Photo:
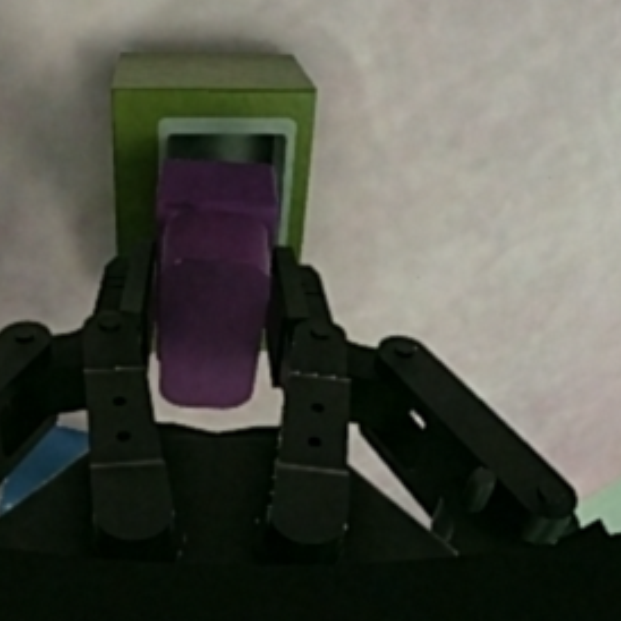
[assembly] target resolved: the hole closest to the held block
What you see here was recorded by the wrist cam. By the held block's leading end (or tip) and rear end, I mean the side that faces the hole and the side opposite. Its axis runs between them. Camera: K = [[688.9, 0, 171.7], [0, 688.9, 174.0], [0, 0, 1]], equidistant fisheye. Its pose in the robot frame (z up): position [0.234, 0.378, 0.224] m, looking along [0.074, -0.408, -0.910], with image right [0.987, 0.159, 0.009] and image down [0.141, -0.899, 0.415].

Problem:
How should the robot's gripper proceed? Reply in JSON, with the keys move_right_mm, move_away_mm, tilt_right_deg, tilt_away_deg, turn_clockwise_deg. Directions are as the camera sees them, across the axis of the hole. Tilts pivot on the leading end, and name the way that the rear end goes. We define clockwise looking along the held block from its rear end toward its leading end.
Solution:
{"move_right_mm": 4.0, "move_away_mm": 0.0, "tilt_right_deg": 5, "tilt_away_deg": -9, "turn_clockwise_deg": -1}
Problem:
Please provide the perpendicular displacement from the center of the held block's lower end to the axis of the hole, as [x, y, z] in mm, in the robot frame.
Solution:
[3.9, 1.2, 0.0]
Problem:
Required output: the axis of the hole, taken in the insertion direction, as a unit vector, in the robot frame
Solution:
[0.00, 0.00, -1.00]
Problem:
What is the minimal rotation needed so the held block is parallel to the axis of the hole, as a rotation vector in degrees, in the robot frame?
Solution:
[-10, 2, 0]
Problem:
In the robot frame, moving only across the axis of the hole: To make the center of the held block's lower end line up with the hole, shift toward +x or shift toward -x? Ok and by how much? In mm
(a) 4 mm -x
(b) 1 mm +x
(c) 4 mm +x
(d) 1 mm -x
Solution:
c
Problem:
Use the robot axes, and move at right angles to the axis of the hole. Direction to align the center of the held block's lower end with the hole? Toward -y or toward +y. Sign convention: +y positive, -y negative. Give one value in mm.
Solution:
1
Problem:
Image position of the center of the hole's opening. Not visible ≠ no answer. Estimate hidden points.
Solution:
(223, 234)
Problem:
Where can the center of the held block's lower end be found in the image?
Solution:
(211, 249)
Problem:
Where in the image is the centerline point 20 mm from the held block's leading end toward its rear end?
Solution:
(211, 296)
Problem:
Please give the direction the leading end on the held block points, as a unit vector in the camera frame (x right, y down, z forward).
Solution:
[0.05, -0.56, 0.82]
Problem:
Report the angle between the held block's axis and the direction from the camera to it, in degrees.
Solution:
40.5
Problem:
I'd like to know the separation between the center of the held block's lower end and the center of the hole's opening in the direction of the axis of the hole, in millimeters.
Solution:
8
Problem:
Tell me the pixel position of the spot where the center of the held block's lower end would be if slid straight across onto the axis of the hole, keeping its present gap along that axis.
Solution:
(225, 247)
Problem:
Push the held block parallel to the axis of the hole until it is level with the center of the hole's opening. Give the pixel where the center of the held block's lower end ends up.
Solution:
(210, 236)
